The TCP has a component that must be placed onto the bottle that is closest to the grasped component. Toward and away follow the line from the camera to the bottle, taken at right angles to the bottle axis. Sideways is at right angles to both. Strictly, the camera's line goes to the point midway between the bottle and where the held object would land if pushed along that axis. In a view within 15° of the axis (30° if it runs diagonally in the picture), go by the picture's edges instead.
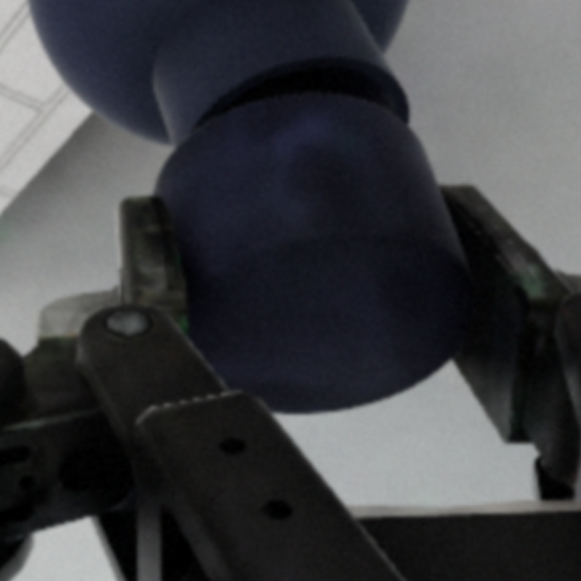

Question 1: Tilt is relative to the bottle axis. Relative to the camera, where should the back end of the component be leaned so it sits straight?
Away from the camera
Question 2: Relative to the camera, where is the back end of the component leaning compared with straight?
Toward the camera
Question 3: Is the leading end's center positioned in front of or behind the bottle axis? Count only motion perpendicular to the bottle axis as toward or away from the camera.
Behind
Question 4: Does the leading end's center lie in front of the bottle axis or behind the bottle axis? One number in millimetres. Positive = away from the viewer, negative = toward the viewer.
+2.7
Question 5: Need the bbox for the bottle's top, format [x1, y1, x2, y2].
[183, 57, 409, 222]
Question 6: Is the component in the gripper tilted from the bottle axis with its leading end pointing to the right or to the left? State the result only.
Right
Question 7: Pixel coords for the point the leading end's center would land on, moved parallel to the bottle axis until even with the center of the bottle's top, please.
(276, 165)
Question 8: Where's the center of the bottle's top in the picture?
(295, 146)
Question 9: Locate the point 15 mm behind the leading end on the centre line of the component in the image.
(304, 265)
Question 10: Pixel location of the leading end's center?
(287, 191)
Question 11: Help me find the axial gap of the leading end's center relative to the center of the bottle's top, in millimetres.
5.7
